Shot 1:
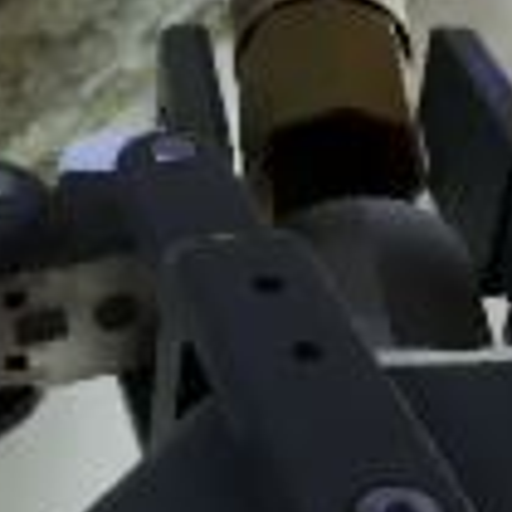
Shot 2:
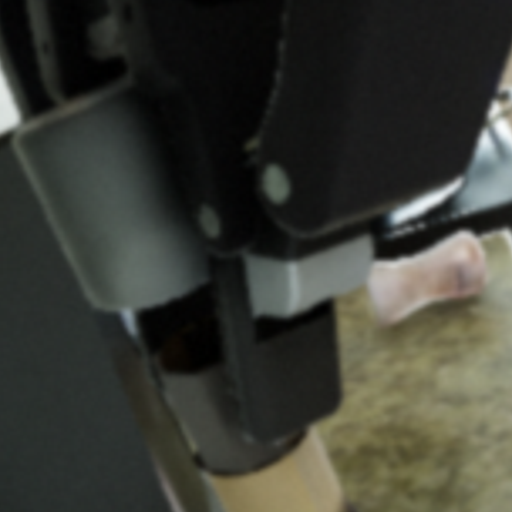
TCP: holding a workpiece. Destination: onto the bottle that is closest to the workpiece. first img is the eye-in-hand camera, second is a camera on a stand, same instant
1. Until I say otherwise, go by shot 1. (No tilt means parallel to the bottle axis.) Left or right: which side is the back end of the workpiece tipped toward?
Right

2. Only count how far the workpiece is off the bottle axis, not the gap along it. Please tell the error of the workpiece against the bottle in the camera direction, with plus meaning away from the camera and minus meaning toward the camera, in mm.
+1.7 mm

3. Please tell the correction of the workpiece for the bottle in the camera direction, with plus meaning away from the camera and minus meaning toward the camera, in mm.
-1.7 mm
